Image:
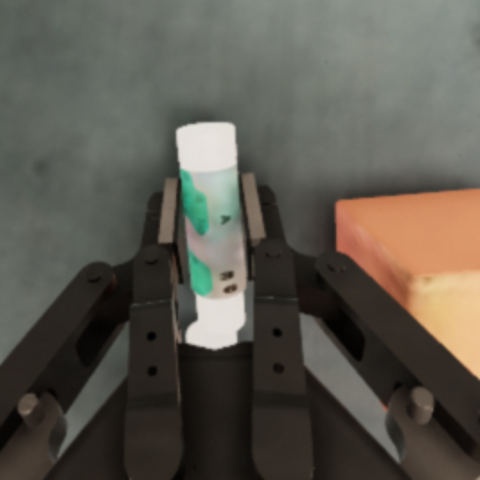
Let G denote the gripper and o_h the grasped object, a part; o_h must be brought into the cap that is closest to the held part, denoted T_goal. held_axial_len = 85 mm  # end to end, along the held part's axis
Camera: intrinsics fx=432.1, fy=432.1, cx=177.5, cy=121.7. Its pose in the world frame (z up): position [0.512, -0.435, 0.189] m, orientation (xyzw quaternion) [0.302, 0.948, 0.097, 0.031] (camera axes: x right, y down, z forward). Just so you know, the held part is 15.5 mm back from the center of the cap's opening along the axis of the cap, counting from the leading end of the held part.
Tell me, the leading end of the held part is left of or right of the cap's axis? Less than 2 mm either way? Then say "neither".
right
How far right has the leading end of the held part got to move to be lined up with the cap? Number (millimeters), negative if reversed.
-5.2
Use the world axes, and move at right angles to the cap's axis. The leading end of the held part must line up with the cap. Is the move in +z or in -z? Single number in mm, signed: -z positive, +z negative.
+11.5
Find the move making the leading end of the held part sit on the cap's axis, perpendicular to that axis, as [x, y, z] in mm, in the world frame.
[4.1, -2.4, -11.5]
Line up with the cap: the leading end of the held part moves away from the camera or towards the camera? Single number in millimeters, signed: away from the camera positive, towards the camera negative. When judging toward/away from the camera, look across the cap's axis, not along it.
+11.3
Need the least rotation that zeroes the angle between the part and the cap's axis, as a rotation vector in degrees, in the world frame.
[-2, 1, -1]
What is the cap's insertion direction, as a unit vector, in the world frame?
[0.51, 0.86, 0.00]
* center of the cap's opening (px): [211, 333]
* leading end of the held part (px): [221, 319]
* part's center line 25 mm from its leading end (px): [217, 266]
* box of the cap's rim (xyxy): [189, 319, 233, 349]
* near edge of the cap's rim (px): [211, 349]
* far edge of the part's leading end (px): [220, 305]
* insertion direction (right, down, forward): [0.08, 0.98, 0.20]
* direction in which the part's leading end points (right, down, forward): [0.09, 0.98, 0.17]
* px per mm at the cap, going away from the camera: 1.5
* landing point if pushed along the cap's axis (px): [223, 350]
